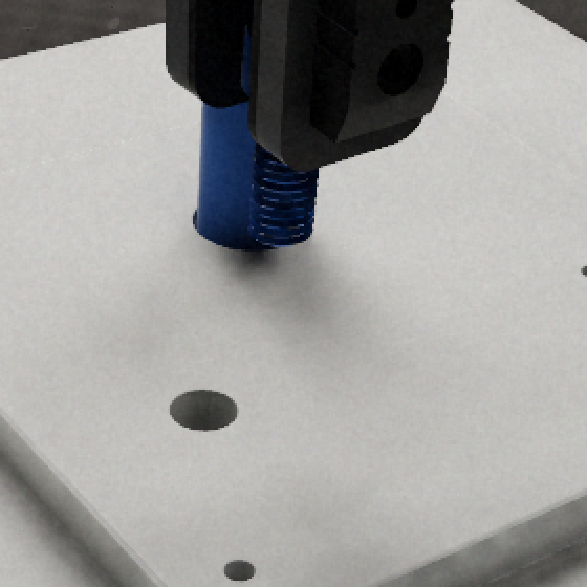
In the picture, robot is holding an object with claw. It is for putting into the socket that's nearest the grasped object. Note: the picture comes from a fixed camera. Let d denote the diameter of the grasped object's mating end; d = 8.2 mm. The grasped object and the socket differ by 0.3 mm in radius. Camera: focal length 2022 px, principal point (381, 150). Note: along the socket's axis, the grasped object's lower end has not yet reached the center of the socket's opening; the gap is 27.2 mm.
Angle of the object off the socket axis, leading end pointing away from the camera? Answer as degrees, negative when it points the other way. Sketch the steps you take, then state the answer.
If it were straight, the object would be seen about 59° from end-on
It's seen about 59° from end-on
Its upper end leans 59 - 59 = 0°
Answer: 0
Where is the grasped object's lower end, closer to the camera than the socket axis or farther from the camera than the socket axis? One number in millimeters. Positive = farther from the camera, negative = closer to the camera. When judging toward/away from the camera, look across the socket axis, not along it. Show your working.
Leading end at (280, 232), socket at (203, 409)
Gap along the axis ≈ 27.2 mm
Pushed straight in, it lands at (269, 407)
Its miss has a component of 4.8 px farther from the camera
Scale that way ≈ 4.47 px/mm
Offset = 4.8 / 4.47 = 1.1 mm
Answer: 1.1
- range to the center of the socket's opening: 27.0 cm
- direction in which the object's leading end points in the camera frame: [-0.10, 0.88, 0.47]
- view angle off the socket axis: 54°
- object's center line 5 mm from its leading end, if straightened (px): (282, 197)
